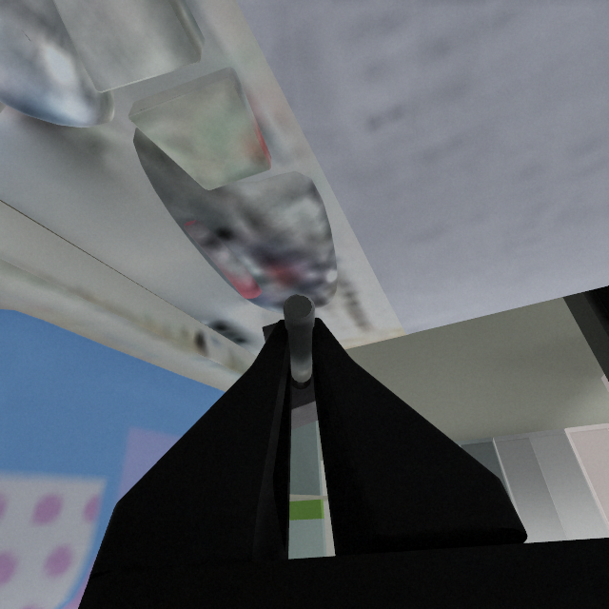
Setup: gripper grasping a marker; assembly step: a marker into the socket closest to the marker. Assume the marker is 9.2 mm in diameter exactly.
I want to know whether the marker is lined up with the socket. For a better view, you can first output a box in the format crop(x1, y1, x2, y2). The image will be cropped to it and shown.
crop(240, 320, 350, 430)
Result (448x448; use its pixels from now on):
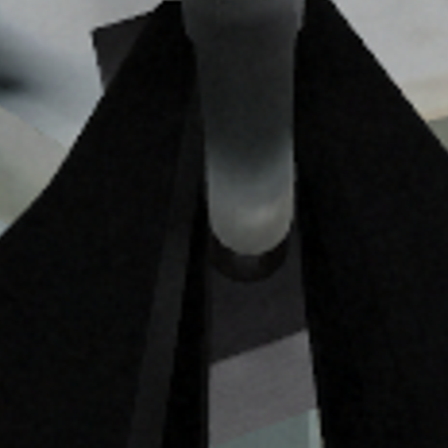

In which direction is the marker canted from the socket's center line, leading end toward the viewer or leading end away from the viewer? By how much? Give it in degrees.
Away, 4 degrees

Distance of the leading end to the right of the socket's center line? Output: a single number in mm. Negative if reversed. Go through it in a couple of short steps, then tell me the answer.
Leading end at (250, 216), socket at (247, 241)
Gap along the axis ≈ 15.3 mm
Pushed straight in, it lands at (250, 261)
Its miss has a component of 3.1 px to the right
Scale that way ≈ 8.23 px/mm
Offset = 3.1 / 8.23 = 0.4 mm
Answer: 0.4

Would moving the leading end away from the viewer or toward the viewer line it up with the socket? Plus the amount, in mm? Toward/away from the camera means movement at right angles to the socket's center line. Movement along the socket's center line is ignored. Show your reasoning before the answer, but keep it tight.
Leading end at (250, 216), socket at (247, 241)
Gap along the axis ≈ 15.3 mm
Pushed straight in, it lands at (250, 261)
Its miss has a component of 19.9 px toward the viewer
Scale that way ≈ 7.98 px/mm
Offset = 19.9 / 7.98 = 2.5 mm
Answer: Away, 2.5 mm

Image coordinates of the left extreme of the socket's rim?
(205, 241)

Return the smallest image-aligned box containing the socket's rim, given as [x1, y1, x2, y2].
[206, 201, 289, 283]
